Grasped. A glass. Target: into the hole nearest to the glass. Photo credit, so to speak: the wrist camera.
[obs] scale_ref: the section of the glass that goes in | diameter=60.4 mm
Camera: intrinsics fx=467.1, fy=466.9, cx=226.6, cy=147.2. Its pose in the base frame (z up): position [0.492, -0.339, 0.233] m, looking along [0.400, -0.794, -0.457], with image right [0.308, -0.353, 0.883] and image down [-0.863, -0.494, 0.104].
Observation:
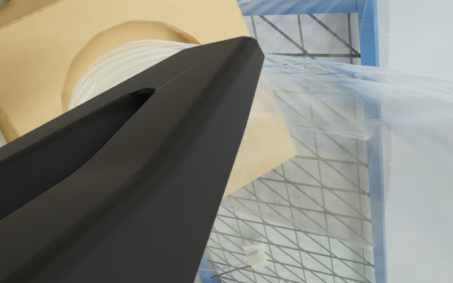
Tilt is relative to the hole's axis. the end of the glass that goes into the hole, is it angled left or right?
left
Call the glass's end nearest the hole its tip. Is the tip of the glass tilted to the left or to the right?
The tip is tilted to the left.
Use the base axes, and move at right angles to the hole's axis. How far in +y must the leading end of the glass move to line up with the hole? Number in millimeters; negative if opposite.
0.7
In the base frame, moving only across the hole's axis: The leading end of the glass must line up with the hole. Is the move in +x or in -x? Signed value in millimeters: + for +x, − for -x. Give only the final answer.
3.1
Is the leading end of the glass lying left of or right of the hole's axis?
Left
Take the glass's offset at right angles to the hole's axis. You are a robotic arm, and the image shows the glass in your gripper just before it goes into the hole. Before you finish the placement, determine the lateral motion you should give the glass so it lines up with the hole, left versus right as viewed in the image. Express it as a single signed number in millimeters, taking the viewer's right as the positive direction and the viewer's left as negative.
+2.2 mm
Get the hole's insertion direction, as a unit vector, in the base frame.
[0.48, -0.48, -0.74]
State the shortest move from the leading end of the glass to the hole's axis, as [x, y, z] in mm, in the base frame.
[3.1, 0.7, 1.6]
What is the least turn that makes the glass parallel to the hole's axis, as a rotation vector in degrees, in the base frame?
[-5, 0, -3]
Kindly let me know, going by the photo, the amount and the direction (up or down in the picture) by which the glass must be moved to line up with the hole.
Up, 2.8 mm
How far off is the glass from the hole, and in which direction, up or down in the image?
2.8 mm down
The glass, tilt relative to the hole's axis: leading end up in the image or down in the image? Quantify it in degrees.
4.7° up
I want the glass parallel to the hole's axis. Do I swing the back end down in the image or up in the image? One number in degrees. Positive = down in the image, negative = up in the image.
-4.7
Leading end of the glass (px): (150, 120)
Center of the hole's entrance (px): (146, 103)
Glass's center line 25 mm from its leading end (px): (171, 142)
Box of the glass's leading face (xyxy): [66, 39, 223, 193]
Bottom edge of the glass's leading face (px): (152, 192)
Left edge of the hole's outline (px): (61, 108)
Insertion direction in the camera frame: [-0.34, -0.25, 0.91]
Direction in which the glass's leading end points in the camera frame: [-0.40, -0.33, 0.86]
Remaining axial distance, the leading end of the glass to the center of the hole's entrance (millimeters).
Unclear when looking along the axis: about 10 to 30 mm. A look from the side would help.
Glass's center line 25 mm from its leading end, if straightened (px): (165, 136)
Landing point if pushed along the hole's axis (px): (141, 110)
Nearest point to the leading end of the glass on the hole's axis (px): (156, 112)
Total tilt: 6.2°
